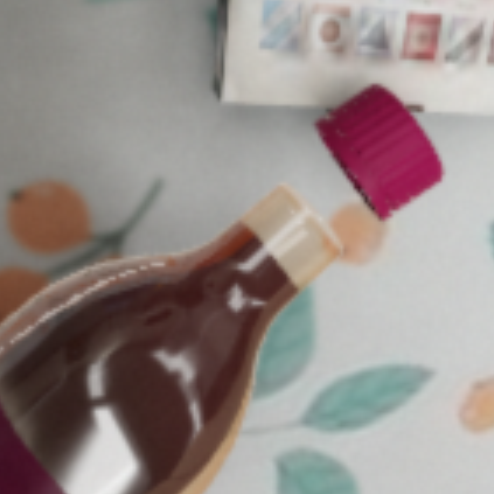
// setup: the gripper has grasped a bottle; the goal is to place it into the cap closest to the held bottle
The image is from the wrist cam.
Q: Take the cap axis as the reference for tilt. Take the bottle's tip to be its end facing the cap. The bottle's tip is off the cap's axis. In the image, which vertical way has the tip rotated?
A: Up
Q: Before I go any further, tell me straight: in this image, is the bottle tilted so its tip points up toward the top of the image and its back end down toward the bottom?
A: Yes
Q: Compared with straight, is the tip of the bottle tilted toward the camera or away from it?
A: The tip is tilted 13° away from the camera.
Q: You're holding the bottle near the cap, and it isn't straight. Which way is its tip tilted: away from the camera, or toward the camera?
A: away
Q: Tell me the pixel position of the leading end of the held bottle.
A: (311, 217)
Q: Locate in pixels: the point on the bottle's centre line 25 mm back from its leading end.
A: (242, 281)
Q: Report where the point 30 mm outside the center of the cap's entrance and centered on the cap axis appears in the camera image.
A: (252, 240)
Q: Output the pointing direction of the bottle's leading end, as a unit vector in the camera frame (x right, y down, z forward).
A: [0.73, -0.63, 0.25]
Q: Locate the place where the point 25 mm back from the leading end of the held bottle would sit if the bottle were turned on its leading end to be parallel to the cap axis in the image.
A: (236, 270)
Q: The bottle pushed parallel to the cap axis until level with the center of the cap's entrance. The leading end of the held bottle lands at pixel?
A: (355, 186)
